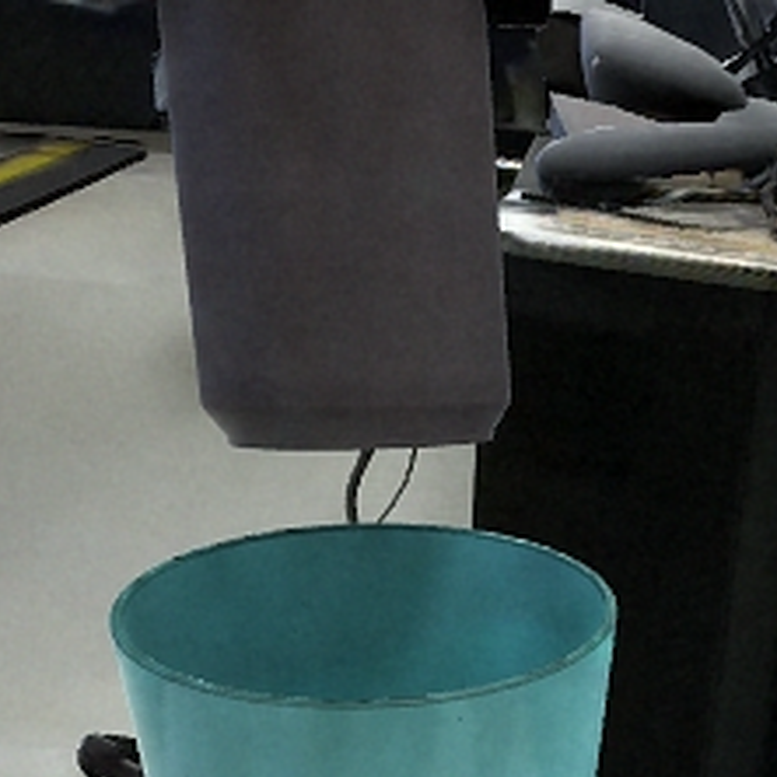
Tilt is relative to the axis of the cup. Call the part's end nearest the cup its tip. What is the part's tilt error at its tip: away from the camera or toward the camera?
The tip is off by 14° toward the camera.
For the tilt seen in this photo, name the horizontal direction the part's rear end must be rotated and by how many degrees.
Right, 2°
